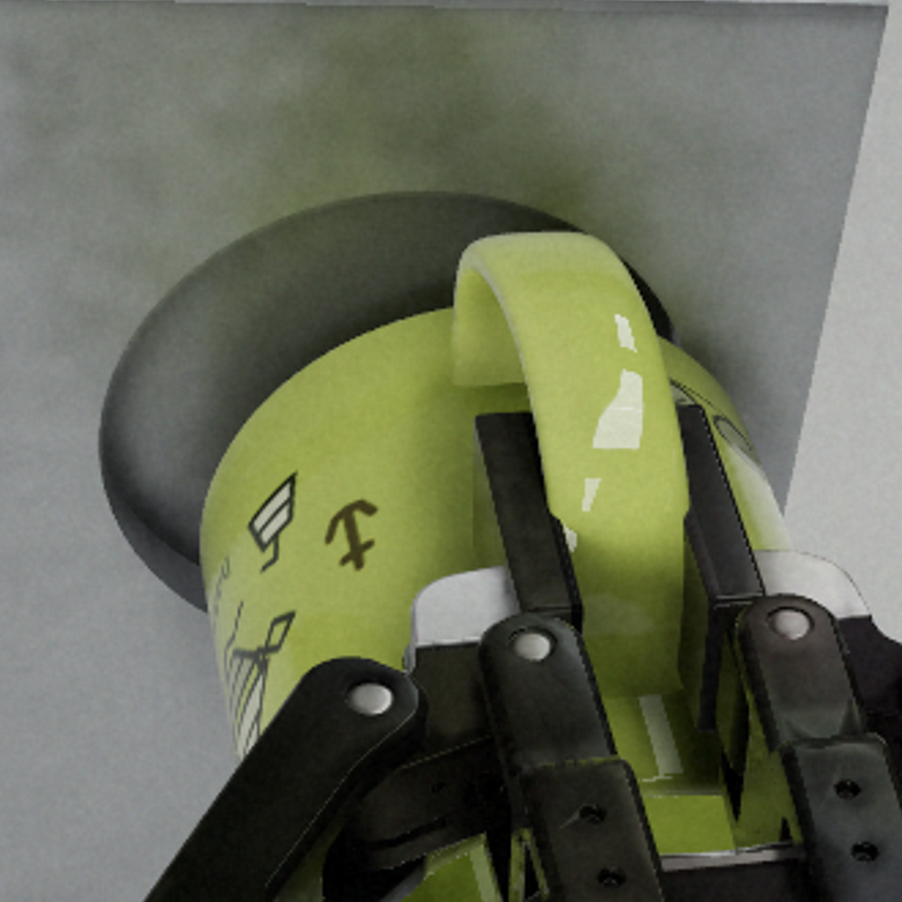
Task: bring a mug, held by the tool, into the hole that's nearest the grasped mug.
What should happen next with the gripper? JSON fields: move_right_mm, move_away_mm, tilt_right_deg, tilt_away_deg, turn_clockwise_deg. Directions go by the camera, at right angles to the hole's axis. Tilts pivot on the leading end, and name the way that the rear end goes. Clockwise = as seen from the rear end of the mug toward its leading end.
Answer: {"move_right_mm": -8.1, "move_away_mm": -18.4, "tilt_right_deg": 0, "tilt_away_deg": 0, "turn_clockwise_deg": 0}

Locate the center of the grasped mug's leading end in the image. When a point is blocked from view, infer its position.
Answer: (485, 527)

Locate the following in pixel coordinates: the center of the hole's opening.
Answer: (402, 438)

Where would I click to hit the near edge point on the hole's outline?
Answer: (334, 201)

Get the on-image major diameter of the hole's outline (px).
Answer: 593 px

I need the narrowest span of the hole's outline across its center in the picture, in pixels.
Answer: 453 px

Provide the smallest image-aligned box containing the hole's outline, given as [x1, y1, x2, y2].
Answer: [98, 191, 686, 651]

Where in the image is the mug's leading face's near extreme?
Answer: (426, 308)

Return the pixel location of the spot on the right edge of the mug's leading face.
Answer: (756, 459)

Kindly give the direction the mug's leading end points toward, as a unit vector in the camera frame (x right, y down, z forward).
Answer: [-0.29, -0.74, 0.61]

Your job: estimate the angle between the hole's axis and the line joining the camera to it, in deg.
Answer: 41 degrees

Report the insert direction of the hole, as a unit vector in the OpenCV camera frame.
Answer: [-0.30, -0.74, 0.60]

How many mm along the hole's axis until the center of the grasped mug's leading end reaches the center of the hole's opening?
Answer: 2.7 mm

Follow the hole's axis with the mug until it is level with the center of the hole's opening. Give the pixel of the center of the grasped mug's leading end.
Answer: (482, 515)
